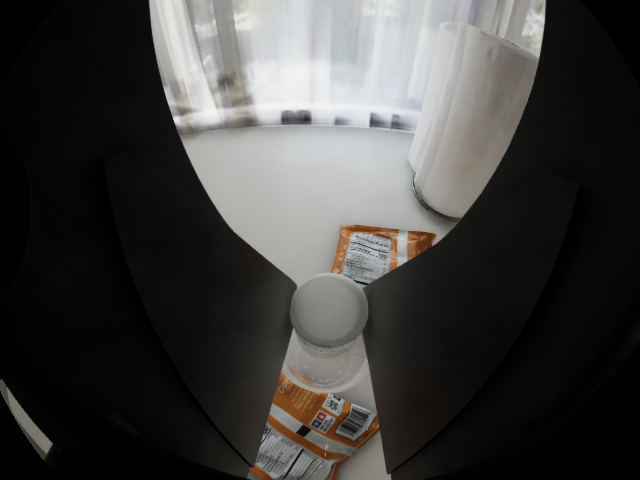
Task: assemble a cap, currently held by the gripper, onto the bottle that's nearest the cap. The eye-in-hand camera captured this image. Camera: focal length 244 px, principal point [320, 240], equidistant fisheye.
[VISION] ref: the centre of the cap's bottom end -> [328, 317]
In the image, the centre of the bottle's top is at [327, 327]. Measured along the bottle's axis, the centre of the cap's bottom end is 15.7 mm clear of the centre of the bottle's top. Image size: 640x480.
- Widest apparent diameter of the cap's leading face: 70 px
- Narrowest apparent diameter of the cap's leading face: 67 px
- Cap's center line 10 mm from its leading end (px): [329, 311]
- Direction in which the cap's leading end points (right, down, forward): [0.01, 0.52, 0.85]
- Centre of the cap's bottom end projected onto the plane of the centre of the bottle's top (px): [327, 326]
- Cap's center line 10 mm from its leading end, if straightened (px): [329, 310]

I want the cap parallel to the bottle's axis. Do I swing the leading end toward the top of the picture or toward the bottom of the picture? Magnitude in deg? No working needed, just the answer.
Down, 1.6°

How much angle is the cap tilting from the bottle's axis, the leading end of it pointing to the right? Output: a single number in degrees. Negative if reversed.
0.6
